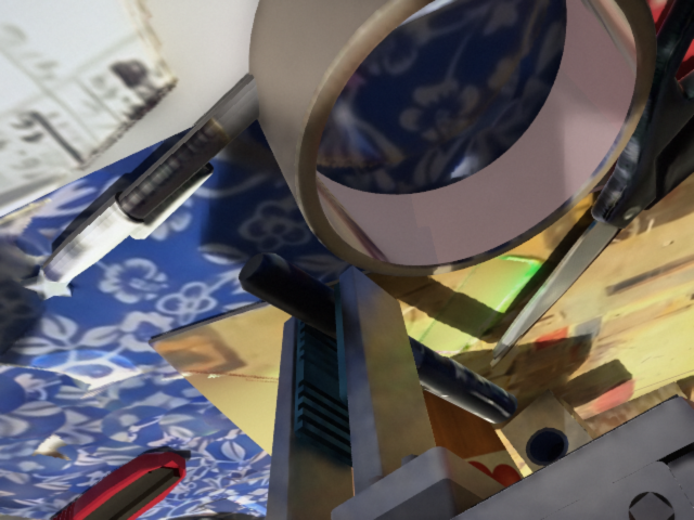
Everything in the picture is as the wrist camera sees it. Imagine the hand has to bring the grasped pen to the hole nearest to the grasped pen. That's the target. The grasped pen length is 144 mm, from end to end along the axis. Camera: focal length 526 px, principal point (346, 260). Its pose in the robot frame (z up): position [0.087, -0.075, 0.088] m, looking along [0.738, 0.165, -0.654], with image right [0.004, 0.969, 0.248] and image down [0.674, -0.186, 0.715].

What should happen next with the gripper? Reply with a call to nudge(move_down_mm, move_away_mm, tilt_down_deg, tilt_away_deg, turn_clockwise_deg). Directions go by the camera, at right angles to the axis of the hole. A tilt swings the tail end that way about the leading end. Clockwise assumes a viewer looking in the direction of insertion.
nudge(5.8, 7.7, 0, -7, 0)

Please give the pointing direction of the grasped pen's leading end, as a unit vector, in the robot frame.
[0.74, 0.66, 0.11]

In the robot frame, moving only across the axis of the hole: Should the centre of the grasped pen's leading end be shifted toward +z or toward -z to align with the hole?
-z

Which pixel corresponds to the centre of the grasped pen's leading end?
(503, 409)

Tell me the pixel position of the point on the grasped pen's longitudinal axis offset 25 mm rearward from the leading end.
(473, 392)

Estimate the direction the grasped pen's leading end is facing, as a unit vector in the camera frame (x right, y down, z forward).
[0.67, 0.45, 0.59]

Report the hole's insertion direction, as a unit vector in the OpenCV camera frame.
[0.60, 0.42, 0.69]

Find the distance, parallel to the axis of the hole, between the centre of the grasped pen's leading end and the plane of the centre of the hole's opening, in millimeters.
85.6 mm

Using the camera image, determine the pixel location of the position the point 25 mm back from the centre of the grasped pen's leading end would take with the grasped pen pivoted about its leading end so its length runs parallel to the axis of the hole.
(479, 395)

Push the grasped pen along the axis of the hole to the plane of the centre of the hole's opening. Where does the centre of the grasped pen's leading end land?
(563, 444)

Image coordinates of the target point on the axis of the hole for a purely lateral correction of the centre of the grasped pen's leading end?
(483, 413)

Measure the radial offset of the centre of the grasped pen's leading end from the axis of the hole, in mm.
9.7
